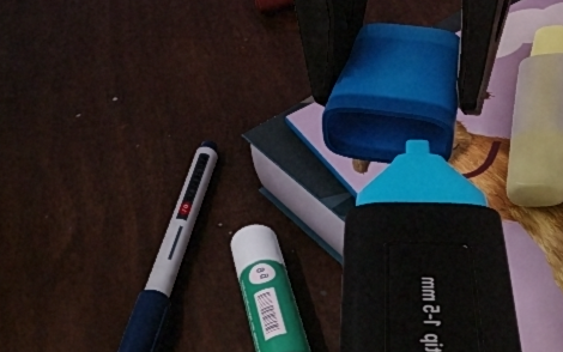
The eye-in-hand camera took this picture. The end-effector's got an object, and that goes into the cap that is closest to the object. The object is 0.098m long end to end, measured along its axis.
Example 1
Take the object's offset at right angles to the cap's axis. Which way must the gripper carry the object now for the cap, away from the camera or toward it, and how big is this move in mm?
Away from the camera, 1.9 mm.
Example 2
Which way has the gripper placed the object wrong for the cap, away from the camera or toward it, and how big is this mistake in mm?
Toward the camera, 1.9 mm.
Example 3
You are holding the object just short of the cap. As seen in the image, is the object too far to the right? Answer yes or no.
Yes
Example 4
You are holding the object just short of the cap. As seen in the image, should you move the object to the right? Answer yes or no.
No
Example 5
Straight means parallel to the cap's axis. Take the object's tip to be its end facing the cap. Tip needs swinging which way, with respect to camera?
Toward the camera.
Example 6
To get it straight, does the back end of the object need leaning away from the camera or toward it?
Away from the camera
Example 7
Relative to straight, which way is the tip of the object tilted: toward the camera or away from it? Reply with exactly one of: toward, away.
away
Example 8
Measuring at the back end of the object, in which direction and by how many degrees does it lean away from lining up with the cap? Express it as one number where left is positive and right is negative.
-9.4°
